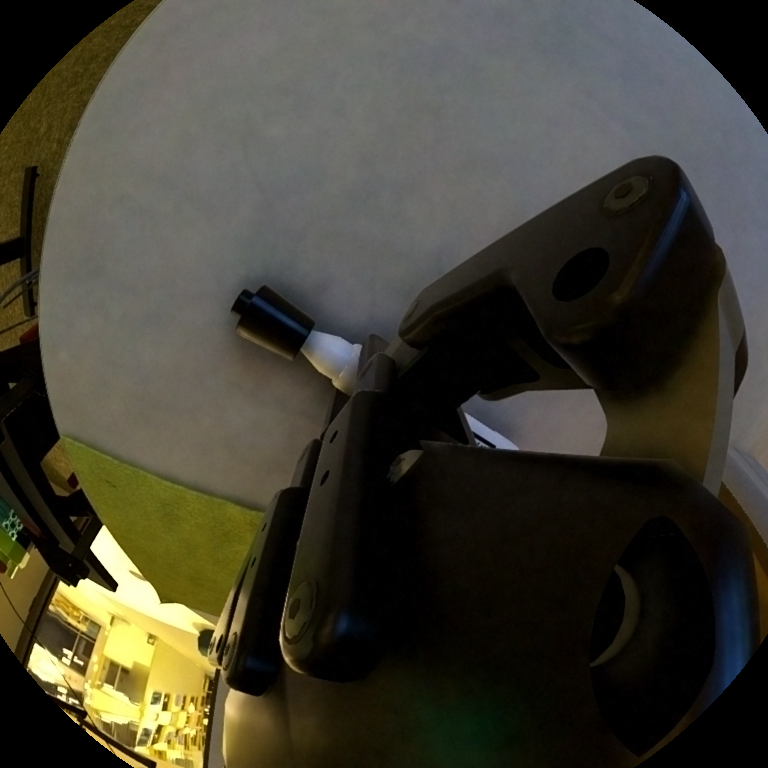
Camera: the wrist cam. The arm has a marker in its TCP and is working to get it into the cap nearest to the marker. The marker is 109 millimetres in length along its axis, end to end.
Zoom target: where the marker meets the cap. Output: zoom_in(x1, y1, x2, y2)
zoom_in(260, 290, 360, 390)
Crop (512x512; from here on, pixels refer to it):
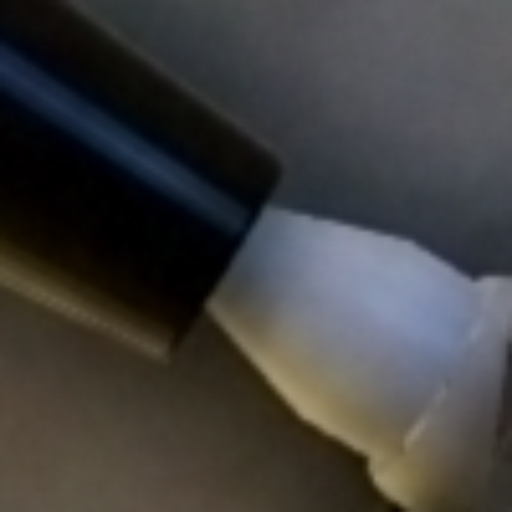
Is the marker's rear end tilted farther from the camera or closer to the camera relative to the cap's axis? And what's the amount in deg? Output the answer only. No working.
0 degrees
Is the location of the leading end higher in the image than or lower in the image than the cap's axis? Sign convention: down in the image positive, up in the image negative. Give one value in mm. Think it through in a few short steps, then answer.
Leading end at (233, 254), cap at (225, 261)
Gap along the axis ≈ 0.3 mm
Pushed straight in, it lands at (230, 252)
Its miss has a component of 10.3 px up in the image
Scale that way ≈ 14.52 px/mm
Offset = 10.3 / 14.52 = 0.7 mm
Answer: -0.7
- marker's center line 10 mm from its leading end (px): (354, 328)
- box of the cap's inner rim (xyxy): [170, 171, 281, 352]
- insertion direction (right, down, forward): [-0.80, -0.49, -0.33]
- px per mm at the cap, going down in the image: 14.5
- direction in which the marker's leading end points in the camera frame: [-0.81, -0.49, -0.33]
